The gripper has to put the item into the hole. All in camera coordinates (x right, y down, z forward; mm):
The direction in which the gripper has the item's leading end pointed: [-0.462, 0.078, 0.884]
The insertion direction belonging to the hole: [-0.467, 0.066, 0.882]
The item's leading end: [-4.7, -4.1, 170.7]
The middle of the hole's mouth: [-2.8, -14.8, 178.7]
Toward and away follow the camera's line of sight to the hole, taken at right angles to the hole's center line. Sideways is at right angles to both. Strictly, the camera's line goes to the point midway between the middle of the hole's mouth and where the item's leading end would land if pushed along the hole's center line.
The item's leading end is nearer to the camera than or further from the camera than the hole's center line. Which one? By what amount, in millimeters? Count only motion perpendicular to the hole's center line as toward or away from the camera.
8.0 mm nearer

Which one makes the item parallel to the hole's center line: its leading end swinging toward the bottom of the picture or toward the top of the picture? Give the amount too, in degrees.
0.8° up

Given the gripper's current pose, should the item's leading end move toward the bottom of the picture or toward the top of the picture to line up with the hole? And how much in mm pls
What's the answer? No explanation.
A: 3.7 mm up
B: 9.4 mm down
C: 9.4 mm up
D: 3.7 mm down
C
